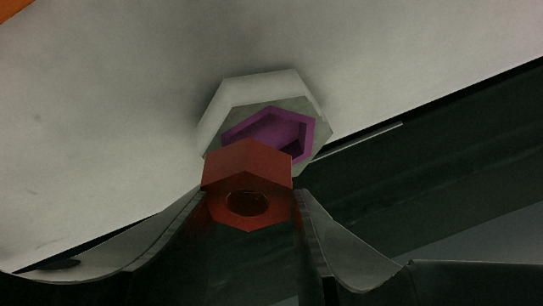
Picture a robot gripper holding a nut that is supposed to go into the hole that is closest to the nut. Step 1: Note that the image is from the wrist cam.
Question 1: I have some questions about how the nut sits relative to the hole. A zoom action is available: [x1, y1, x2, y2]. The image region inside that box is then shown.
[140, 20, 350, 230]
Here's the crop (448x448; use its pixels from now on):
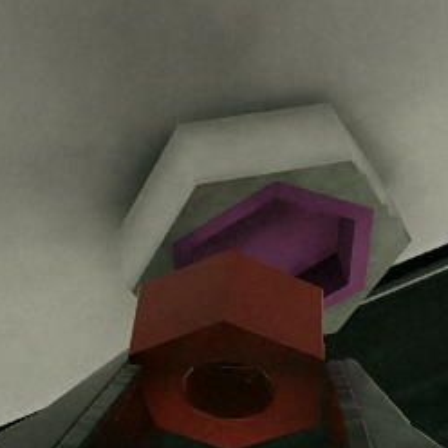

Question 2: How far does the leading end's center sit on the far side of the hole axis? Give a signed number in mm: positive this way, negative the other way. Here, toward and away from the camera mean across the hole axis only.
-7.5

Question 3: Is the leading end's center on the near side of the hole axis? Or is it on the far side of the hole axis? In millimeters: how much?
Near side, 7.5 mm

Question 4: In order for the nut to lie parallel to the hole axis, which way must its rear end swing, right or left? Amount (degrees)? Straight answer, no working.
Right, 15°

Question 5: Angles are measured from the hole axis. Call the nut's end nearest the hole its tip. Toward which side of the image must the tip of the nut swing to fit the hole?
Left

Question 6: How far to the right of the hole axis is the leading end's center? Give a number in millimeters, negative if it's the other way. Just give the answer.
-9.3

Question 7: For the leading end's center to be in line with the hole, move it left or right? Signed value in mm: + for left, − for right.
-9.3

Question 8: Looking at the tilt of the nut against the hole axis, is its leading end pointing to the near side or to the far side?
Far side

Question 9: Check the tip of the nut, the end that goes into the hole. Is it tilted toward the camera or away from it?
Away from it

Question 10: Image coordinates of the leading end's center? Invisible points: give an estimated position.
[232, 320]

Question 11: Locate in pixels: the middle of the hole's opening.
[274, 267]

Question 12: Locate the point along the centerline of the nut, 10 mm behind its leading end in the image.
[228, 370]

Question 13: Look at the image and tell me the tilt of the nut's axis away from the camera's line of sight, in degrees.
49°

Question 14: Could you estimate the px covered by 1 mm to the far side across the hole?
3.8

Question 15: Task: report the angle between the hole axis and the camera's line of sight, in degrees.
49°

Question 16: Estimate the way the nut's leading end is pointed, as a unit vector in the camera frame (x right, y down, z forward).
[0.02, -0.73, 0.69]

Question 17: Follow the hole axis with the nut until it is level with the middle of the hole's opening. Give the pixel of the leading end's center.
[214, 254]

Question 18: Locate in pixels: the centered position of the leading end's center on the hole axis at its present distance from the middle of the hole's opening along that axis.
[295, 331]

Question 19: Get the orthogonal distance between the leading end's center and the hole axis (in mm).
12.0 mm
